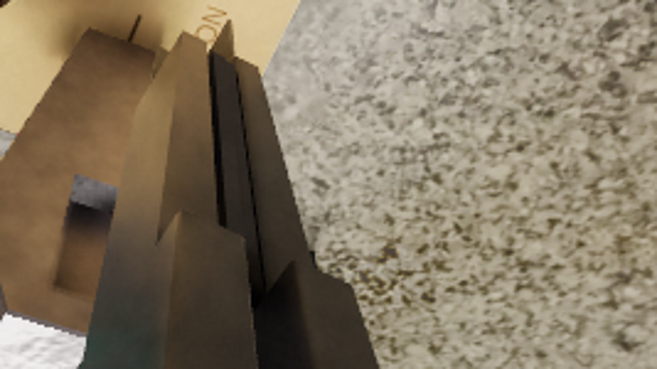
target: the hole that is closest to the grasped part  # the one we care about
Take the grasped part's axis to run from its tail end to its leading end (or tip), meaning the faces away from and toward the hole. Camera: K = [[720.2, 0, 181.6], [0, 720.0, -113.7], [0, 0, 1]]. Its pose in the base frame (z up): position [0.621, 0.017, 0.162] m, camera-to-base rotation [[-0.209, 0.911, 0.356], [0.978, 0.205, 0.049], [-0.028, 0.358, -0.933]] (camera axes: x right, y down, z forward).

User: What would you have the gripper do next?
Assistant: Tilt the grasped part's tail end 5° left and 12° toward the camera, pivoting on its leading end. Roll it 6° counterclockwise, as seen from its tail end. Shift the grasped part 2.6 mm left. Then push it straight in.
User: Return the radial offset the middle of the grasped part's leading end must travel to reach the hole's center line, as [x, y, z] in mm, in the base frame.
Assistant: [-0.4, -2.4, -0.9]
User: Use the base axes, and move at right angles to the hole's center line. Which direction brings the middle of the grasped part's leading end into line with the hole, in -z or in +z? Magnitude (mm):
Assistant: -z, 0.9 mm
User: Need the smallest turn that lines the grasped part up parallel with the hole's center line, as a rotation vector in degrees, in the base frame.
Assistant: [2, 11, 8]
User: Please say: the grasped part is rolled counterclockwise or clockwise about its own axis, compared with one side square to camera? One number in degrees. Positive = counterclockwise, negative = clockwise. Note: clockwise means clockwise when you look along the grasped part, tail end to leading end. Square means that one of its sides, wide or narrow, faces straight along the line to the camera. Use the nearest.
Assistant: 10
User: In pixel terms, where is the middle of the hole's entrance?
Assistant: (91, 234)
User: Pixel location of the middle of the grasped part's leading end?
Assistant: (175, 89)
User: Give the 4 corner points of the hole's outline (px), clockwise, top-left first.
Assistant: (75, 173), (126, 190), (109, 306), (48, 286)
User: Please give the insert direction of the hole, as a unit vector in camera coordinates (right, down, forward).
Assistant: [-0.37, 0.86, 0.34]
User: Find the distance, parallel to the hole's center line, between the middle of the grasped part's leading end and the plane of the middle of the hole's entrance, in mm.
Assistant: 37.1 mm
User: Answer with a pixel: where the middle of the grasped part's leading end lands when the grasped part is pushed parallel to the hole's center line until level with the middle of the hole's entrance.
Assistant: (102, 241)
